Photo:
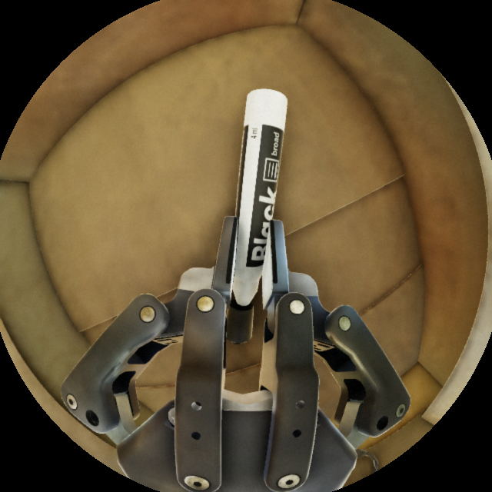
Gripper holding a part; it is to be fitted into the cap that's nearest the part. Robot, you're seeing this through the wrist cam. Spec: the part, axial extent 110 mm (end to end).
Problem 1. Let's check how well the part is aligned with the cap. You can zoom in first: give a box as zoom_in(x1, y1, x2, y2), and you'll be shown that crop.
zoom_in(190, 230, 300, 340)
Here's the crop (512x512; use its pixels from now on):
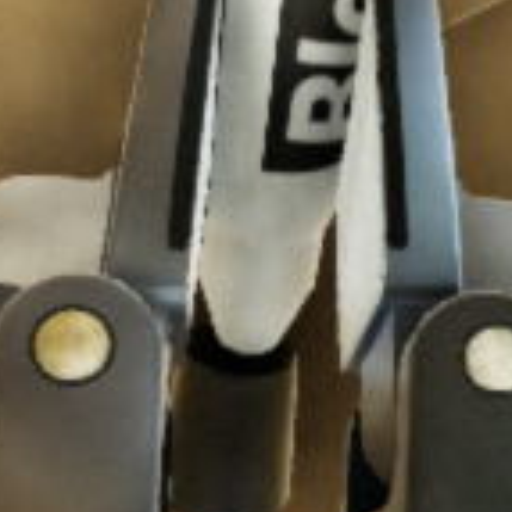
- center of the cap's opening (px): (239, 349)
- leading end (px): (248, 333)
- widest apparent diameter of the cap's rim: 113 px
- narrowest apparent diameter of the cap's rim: 51 px
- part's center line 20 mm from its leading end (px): (265, 201)
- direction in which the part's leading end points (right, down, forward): [-0.10, 0.92, 0.38]
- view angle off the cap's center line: 63°
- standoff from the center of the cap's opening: 3 mm
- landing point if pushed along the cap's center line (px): (245, 351)
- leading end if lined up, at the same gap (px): (241, 331)
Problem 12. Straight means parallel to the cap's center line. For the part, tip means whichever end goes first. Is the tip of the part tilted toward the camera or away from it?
away
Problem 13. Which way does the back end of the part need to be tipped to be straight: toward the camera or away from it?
The back end needs to be tipped away from the camera.
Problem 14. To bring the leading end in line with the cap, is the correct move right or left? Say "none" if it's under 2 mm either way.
none
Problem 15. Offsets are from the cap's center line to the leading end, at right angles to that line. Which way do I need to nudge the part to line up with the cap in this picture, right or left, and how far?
Left, 1 mm
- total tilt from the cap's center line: 14°
